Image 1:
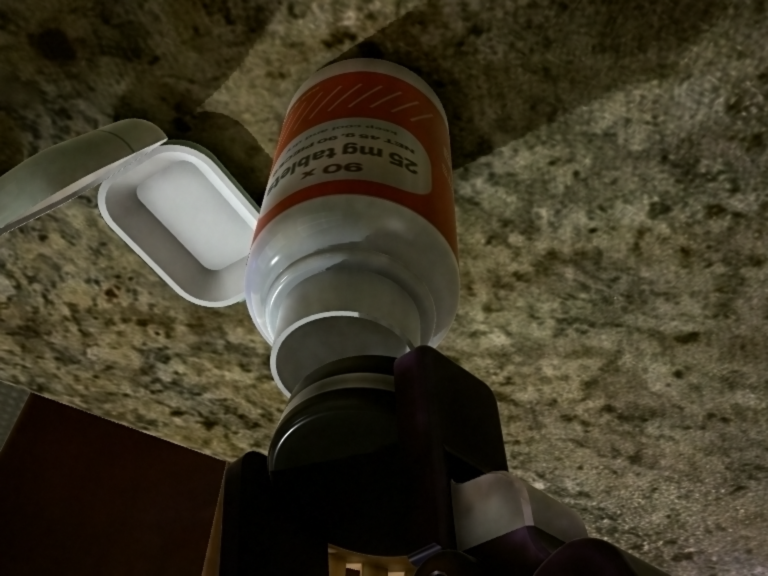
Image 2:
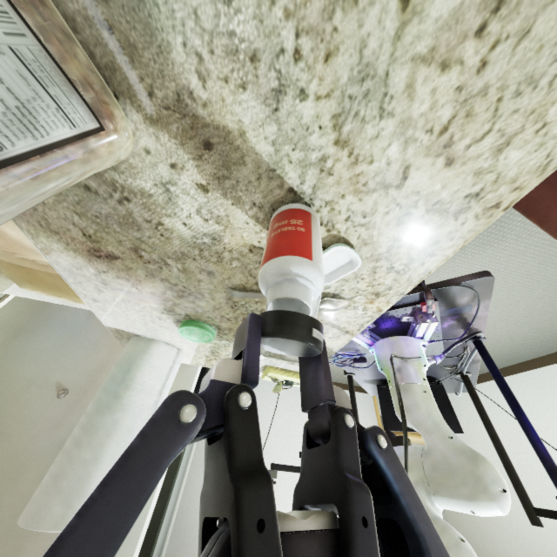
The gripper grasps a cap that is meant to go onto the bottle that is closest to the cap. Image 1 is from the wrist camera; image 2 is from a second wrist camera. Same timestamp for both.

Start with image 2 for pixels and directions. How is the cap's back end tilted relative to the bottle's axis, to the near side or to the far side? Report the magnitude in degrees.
10° to the far side

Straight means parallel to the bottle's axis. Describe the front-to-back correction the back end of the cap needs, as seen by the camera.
Leaning toward the camera

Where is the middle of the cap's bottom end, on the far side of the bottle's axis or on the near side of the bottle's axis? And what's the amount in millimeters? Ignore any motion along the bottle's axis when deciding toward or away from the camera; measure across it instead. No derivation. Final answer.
9.0 mm to the near side

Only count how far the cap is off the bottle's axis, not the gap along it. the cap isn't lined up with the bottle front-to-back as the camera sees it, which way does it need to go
back, away from the camera

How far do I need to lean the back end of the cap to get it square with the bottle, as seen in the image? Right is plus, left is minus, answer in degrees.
4°

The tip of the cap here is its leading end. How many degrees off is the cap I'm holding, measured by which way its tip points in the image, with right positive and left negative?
4°
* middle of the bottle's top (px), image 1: (345, 368)
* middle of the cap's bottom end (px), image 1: (383, 434)
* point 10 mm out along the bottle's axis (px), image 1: (342, 403)
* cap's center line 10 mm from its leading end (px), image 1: (374, 470)
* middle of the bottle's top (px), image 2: (288, 310)
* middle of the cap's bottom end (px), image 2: (289, 323)
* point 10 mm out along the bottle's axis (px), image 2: (288, 323)
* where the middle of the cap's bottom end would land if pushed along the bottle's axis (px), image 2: (290, 303)
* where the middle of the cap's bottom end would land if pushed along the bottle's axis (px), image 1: (385, 380)

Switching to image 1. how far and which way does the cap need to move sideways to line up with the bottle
8.6 mm left

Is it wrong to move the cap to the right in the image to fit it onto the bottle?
Yes
